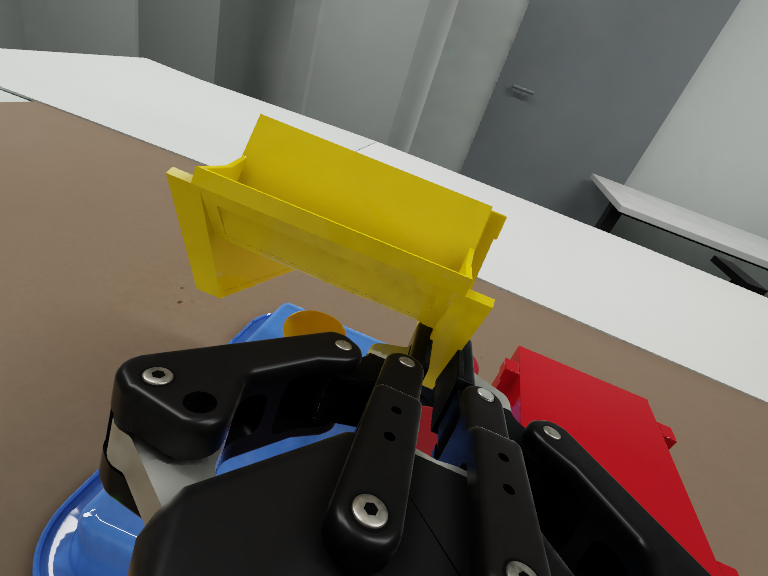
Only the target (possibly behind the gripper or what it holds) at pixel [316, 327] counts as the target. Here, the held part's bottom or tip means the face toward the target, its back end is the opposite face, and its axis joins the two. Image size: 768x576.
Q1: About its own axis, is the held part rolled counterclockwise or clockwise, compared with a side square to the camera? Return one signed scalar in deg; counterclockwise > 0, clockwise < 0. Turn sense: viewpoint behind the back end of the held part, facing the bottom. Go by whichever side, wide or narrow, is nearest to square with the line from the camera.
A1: -7.1

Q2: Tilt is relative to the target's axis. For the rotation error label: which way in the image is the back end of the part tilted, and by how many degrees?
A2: Right, 4.0°

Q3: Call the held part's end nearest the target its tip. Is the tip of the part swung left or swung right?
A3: It's swung left.

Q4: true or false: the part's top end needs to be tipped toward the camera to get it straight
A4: true

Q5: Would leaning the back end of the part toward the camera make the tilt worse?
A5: No
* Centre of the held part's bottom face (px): (347,303)
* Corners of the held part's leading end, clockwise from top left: (194,289), (302,256), (434,312), (432,390)
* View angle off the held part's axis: 74.1 degrees
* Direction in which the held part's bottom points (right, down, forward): [-0.37, 0.91, 0.21]
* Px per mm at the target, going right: 1.6
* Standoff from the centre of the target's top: 23.5 mm
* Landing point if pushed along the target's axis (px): (338,333)
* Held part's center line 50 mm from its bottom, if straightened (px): (371,229)
